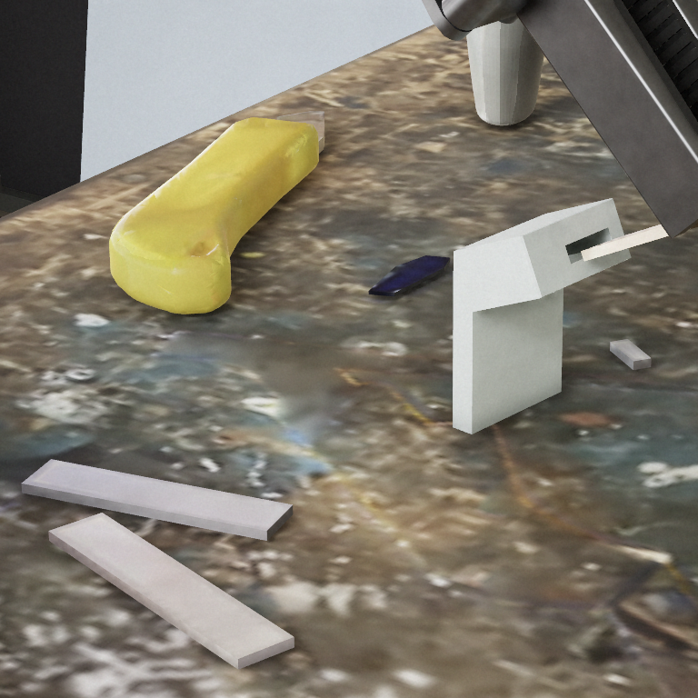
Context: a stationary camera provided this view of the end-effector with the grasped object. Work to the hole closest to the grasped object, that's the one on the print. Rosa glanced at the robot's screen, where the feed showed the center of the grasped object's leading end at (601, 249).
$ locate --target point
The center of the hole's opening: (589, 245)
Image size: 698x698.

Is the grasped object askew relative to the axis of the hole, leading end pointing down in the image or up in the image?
down
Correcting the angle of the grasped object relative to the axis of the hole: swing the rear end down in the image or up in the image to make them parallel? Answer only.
down
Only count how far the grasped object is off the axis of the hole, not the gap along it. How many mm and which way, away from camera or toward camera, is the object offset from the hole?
2 mm away from the camera.
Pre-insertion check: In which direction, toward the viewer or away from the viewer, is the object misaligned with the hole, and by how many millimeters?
Away from the viewer, 2 mm
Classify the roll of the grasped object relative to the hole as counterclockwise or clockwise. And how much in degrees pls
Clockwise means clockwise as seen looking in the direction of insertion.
2.0 degrees clockwise
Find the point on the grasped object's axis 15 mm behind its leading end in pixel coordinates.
(643, 236)
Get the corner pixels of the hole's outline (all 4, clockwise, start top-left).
(565, 245), (608, 227), (613, 245), (570, 263)
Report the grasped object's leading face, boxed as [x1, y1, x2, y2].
[580, 237, 621, 261]
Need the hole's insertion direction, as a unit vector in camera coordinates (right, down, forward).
[-0.65, 0.13, 0.75]
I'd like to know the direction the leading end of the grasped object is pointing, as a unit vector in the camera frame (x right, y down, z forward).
[-0.64, 0.19, 0.74]
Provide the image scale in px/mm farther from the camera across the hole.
2.6
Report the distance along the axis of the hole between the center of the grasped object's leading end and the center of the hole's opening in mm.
2 mm
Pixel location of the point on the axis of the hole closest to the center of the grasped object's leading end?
(594, 244)
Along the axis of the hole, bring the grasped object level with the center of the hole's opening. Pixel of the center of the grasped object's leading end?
(596, 250)
